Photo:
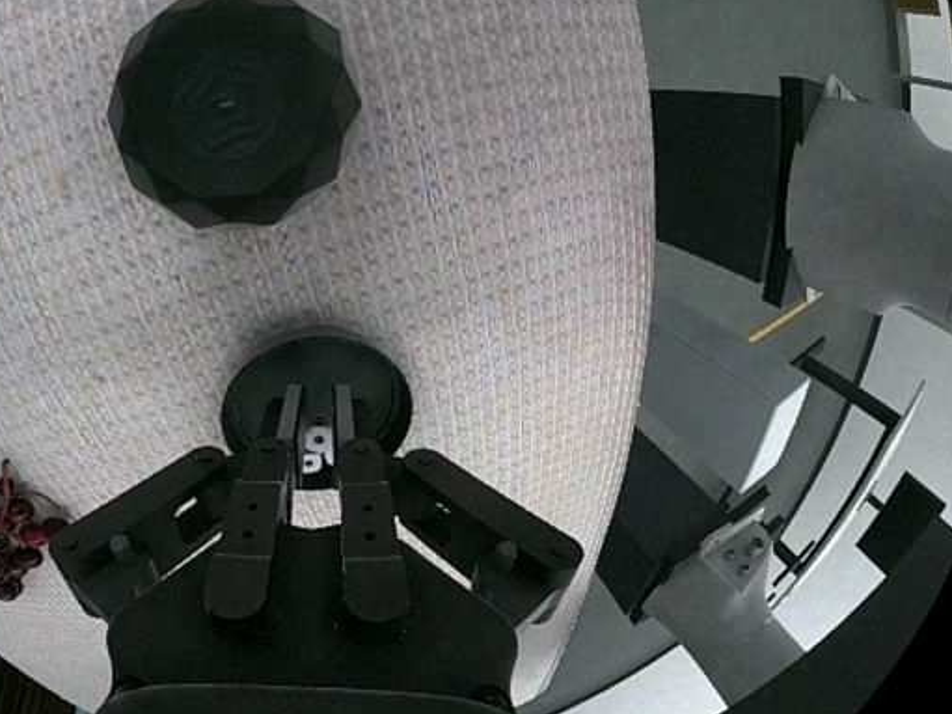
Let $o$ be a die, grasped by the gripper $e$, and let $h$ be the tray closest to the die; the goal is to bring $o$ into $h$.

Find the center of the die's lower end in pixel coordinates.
(319, 426)
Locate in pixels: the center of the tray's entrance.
(318, 423)
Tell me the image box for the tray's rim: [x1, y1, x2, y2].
[223, 339, 410, 489]
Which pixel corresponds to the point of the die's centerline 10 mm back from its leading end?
(319, 438)
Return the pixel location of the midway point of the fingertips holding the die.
(318, 415)
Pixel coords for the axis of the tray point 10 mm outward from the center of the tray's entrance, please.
(321, 438)
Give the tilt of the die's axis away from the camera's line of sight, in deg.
27 deg
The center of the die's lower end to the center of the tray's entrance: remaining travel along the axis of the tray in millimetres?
1.4 mm
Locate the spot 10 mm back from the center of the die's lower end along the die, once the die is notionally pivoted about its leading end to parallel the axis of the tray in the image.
(322, 442)
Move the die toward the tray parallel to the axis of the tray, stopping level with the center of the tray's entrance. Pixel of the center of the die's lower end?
(319, 424)
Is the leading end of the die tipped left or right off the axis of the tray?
right
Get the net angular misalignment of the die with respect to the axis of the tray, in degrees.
14 deg
